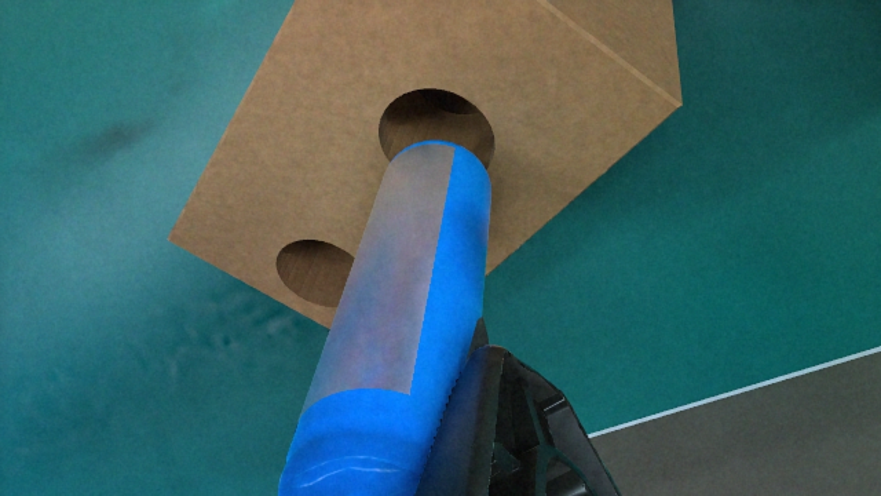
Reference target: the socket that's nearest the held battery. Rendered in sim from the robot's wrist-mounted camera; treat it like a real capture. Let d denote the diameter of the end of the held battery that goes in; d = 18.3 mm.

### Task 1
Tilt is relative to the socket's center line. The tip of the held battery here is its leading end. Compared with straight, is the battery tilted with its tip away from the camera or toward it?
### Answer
It's tilted with its tip away from the camera.
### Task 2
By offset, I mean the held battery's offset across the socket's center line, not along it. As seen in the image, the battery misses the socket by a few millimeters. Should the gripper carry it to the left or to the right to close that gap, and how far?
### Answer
To the left, 2.6 mm
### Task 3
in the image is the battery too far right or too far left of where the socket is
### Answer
too far right
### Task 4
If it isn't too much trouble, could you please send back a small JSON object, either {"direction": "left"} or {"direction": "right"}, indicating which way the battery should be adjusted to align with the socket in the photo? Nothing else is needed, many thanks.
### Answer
{"direction": "left"}
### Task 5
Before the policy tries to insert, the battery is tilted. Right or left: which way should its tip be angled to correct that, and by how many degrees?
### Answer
Right, 2.3 degrees
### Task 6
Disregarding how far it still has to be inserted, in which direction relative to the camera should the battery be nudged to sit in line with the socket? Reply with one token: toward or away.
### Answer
toward
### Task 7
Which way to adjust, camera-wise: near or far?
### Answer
Near.
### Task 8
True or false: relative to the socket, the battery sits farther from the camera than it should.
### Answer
True
